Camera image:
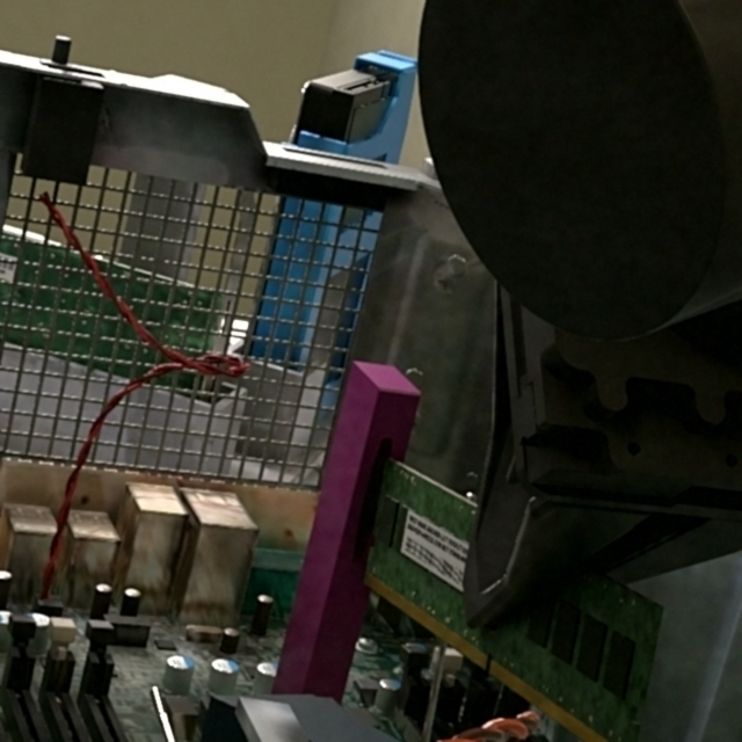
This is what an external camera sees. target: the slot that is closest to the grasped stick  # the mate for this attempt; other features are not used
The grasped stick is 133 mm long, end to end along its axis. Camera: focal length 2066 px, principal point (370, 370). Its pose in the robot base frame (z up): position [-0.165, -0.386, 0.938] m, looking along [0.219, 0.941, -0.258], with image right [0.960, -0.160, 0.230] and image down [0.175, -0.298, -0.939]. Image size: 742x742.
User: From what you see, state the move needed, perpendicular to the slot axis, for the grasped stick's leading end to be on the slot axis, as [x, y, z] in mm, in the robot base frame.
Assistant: [0.0, 0.0, 2.7]
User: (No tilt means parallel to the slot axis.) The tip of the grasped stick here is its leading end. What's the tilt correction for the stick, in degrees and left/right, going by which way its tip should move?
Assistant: 3° right
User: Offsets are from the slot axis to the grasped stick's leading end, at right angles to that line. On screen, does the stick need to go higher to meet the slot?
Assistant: Yes
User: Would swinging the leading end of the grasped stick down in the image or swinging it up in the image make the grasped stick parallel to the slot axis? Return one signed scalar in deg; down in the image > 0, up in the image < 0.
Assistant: -9
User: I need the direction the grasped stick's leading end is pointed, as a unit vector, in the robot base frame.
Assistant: [-0.18, 0.97, -0.17]
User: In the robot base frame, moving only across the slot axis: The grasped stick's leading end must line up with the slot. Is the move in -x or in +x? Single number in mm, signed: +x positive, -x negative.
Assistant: 0.0
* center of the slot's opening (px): (372, 500)
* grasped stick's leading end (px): (377, 520)
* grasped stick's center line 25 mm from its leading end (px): (417, 545)
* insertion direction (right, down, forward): [-0.32, -0.32, 0.89]
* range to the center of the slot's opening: 50.5 cm
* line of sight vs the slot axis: 30°
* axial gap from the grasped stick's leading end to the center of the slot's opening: 6.1 mm
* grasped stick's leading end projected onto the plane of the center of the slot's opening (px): (369, 510)
